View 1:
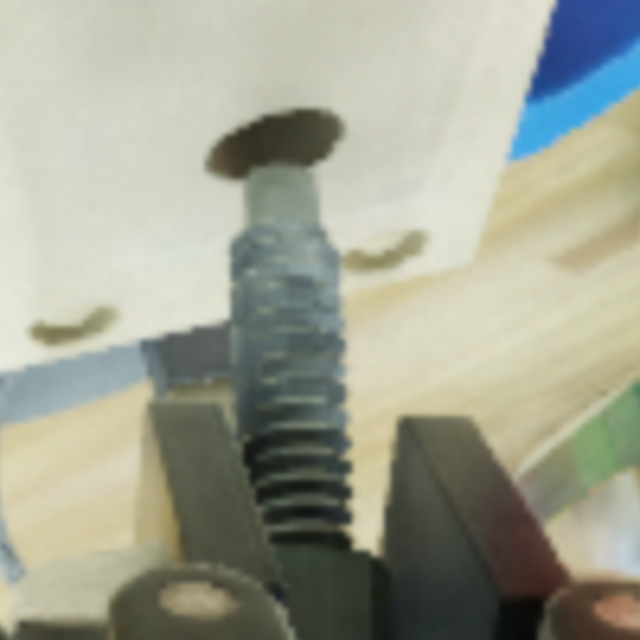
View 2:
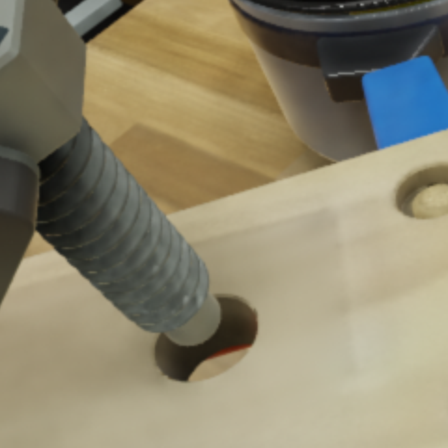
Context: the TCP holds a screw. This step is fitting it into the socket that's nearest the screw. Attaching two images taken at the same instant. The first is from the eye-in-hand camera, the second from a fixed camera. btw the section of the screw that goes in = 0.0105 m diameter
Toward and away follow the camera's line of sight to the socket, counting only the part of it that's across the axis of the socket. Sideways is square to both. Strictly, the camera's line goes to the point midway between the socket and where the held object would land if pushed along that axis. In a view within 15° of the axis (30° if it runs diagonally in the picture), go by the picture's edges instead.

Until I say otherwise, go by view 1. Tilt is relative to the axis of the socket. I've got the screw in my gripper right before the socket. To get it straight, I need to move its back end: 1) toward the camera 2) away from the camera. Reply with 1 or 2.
2
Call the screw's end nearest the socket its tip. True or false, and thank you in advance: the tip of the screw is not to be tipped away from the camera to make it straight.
True
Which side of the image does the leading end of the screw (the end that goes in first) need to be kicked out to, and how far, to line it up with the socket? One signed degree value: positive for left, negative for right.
12°
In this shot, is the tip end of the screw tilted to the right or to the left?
It's tilted to the right.
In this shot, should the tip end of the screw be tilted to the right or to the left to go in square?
It should be tilted to the left.
